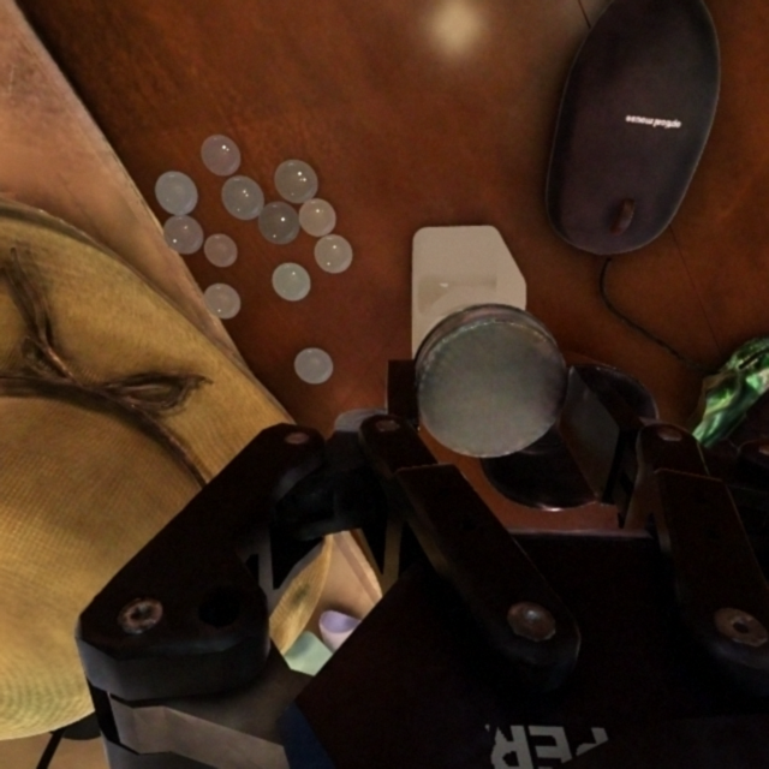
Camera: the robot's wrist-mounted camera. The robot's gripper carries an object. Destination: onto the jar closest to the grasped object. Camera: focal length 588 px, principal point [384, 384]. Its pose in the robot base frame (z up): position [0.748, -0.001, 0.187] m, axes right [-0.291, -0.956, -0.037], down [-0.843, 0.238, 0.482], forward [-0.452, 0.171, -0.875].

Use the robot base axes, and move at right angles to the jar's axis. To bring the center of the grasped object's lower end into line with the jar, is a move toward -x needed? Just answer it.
yes
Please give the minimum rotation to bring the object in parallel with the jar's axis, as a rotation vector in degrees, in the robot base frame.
[-4, -2, 0]
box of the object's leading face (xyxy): [410, 302, 559, 440]
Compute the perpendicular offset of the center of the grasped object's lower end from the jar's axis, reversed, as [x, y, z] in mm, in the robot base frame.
[-8.4, 2.2, 0.0]
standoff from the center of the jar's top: 32 mm
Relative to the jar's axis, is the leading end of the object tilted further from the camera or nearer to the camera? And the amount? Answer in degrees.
further, 2°
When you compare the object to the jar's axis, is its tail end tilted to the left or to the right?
right
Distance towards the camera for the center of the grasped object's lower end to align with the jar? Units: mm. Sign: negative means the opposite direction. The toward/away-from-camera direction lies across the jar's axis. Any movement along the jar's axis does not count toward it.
-8
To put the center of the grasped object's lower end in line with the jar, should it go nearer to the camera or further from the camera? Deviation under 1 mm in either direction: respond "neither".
further
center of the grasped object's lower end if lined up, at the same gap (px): [483, 401]
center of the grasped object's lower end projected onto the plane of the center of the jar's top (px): [474, 331]
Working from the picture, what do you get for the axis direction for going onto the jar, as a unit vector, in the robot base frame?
[0.00, 0.00, -1.00]
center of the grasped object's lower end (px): [484, 375]
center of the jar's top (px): [473, 354]
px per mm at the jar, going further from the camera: 2.6
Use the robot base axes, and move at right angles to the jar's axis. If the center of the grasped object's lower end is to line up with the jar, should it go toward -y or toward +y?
+y
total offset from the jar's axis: 9 mm
